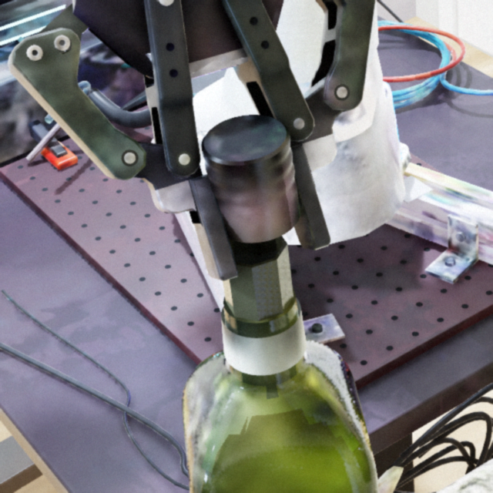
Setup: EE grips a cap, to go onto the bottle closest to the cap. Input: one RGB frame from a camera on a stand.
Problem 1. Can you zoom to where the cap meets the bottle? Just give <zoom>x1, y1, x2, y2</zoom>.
<zoom>180, 120, 370, 310</zoom>
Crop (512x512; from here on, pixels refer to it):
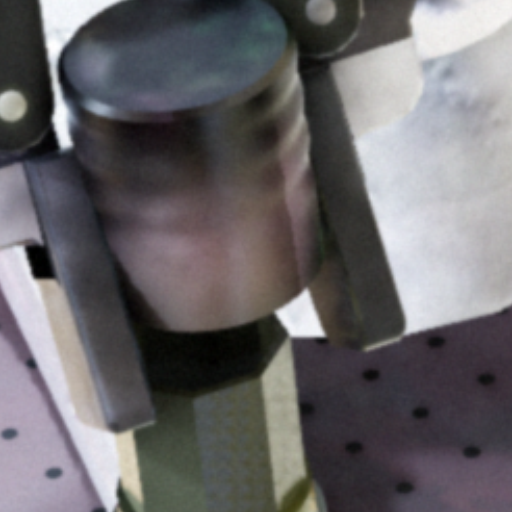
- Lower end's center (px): [209, 260]
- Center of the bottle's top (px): [195, 340]
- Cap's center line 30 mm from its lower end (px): [178, 74]
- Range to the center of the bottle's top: 51.0 cm
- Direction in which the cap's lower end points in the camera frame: [0.14, 0.78, 0.61]
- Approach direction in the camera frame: [0.11, 0.79, 0.60]
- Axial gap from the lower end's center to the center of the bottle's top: 14.0 mm
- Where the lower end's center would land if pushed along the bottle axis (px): [219, 343]
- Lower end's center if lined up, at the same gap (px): [184, 257]
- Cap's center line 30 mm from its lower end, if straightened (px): [185, 72]
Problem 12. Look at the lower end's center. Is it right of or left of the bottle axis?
Right
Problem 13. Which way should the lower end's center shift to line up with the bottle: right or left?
Left
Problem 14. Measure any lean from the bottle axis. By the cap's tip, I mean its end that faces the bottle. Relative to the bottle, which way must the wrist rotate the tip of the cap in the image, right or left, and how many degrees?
Left, 2 degrees
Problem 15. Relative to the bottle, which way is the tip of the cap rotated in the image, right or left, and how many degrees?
Right, 2 degrees
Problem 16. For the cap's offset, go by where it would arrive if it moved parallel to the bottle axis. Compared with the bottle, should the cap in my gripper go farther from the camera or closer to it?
It should go farther from the camera.
